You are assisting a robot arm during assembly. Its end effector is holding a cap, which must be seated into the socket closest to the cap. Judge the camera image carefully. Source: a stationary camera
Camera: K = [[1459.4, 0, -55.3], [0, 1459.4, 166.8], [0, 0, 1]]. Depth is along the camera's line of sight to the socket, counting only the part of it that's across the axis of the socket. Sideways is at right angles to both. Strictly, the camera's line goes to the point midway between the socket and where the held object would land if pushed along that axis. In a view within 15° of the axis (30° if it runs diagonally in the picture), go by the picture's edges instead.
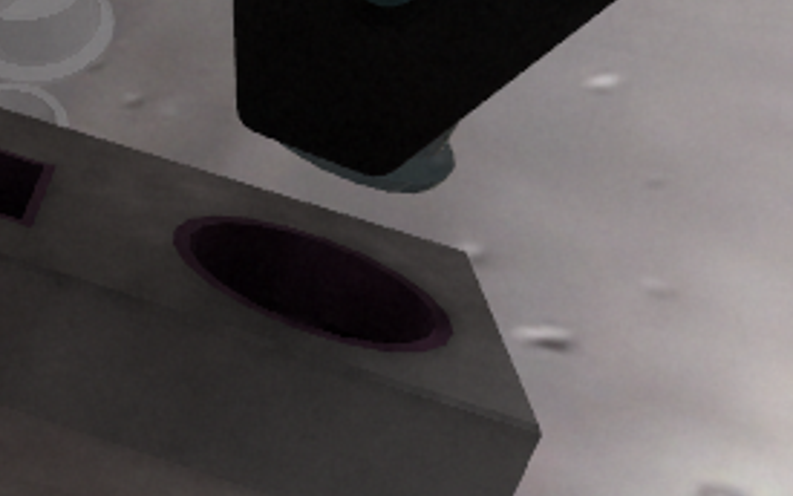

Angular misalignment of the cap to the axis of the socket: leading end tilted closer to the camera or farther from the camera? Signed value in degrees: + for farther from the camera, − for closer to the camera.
10
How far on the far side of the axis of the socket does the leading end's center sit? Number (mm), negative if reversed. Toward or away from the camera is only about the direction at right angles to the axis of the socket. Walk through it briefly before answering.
Leading end at [339, 125], socket at [310, 279]
Gap along the axis ≈ 12.8 mm
Pushed straight in, it lands at [295, 241]
Its miss has a component of 29.9 px farther from the camera
Scale that way ≈ 3.24 px/mm
Offset = 29.9 / 3.24 = 9.2 mm
Final answer: 9.2
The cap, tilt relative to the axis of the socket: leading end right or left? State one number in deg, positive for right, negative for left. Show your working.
Leading end at [339, 125]
10 mm back along its center line: [386, 39]
If it were straight, that would be at [374, 30]
The difference has a component of 14.8 px right
At about 10.77 px/mm, that's 14.8 / 10.77 = 1.4 mm
Its back end leans asin(1.4 / 10) = 8° that way, so its leading end points left
Final answer: -8
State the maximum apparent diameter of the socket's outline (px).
262 px
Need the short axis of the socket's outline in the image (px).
84 px
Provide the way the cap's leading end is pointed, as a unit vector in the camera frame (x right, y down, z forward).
[-0.32, 0.80, 0.51]
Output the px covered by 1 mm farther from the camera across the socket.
3.4
